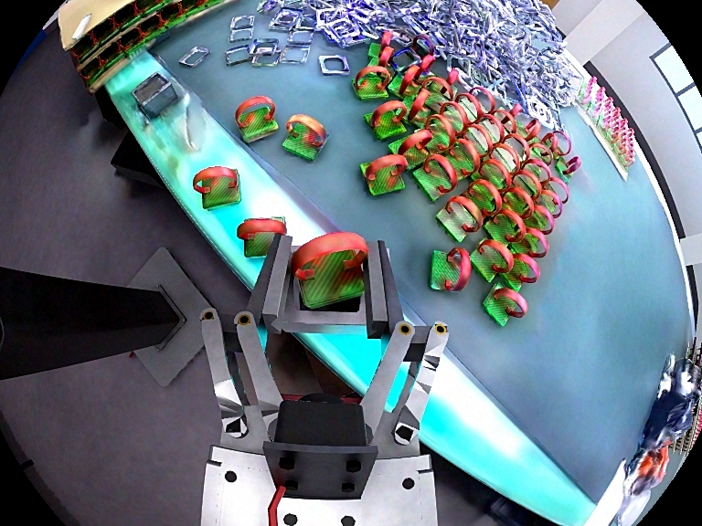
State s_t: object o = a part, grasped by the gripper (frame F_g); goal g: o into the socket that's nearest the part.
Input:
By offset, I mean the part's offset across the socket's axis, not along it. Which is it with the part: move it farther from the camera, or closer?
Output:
Move it closer to the camera, 3.1 mm.
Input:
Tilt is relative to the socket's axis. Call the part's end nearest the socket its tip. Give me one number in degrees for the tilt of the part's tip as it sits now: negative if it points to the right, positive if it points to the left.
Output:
+4°
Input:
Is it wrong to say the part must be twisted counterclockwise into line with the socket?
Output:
Yes
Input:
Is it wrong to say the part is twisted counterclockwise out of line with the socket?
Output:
No
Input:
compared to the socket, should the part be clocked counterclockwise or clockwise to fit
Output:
clockwise
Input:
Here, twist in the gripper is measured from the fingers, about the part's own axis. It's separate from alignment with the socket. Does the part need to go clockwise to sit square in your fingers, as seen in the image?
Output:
Yes
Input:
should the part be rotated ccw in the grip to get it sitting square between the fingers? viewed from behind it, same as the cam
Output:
no
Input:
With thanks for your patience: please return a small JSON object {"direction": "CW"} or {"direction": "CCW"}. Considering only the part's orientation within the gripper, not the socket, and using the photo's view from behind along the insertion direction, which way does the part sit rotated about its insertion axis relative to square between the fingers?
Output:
{"direction": "CCW"}
